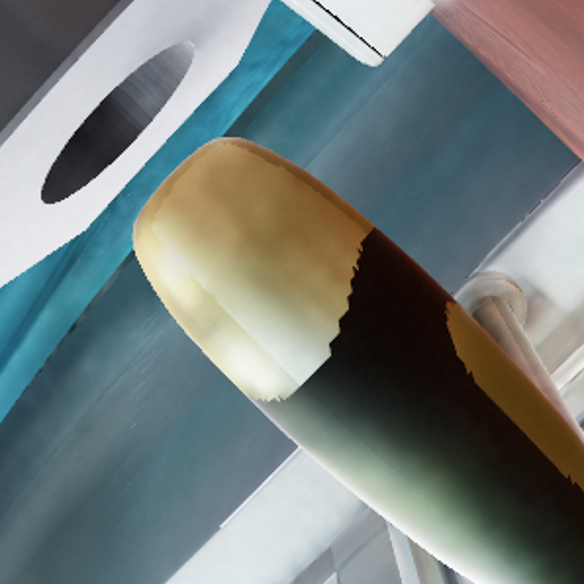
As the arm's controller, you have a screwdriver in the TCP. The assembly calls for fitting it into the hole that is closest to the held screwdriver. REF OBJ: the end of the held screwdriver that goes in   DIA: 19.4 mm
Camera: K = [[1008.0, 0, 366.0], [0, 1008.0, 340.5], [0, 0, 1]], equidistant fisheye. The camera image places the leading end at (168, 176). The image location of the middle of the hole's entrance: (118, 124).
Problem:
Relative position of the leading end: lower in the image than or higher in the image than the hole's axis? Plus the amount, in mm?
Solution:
0.4 mm lower

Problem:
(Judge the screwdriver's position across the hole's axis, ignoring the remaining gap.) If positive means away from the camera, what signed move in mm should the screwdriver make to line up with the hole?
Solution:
-3.7 mm

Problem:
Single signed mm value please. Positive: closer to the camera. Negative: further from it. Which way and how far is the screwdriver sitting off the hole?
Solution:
-3.7

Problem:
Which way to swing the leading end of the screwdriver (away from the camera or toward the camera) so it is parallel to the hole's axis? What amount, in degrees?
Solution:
1° away
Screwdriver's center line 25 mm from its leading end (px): (358, 354)
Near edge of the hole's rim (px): (98, 104)
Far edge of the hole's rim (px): (135, 140)
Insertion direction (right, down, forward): [-0.73, -0.68, -0.09]
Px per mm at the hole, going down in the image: 10.8
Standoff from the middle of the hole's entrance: 6.3 mm
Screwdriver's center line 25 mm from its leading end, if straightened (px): (358, 354)
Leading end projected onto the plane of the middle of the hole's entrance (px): (122, 133)
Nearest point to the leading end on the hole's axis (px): (166, 169)
